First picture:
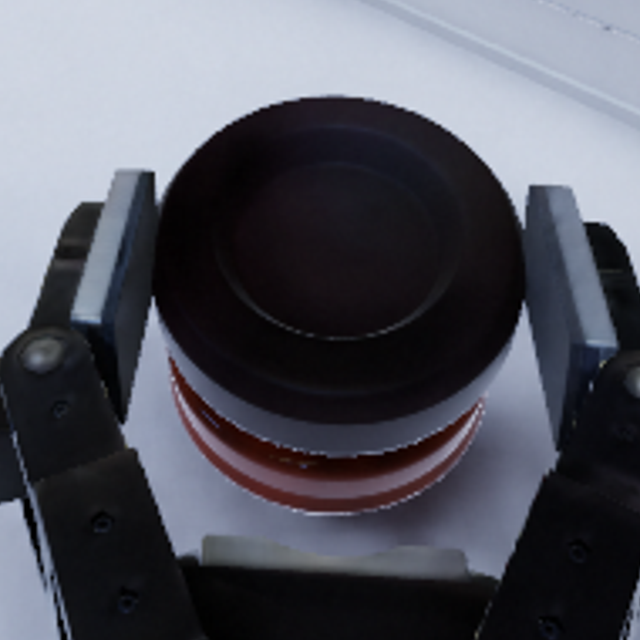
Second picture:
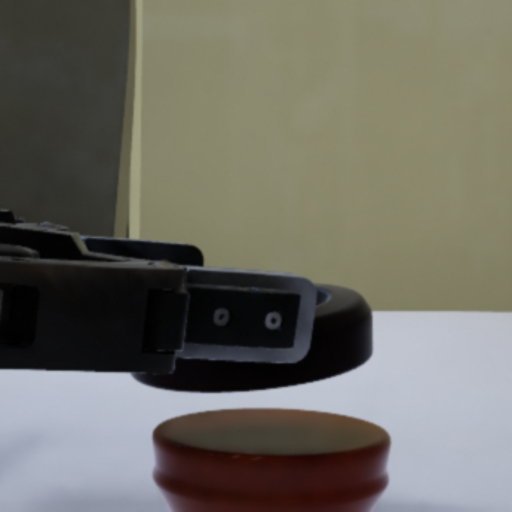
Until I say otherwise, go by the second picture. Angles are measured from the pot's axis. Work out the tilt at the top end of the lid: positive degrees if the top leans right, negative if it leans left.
-6°
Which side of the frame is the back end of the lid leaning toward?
Left
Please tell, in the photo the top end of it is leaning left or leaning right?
left
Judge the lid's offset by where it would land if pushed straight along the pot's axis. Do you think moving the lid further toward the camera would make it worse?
Yes
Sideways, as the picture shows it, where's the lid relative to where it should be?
Too far left
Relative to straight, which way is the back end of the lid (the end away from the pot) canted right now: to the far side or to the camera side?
Camera side
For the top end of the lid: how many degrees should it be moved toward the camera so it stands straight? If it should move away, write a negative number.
-2°
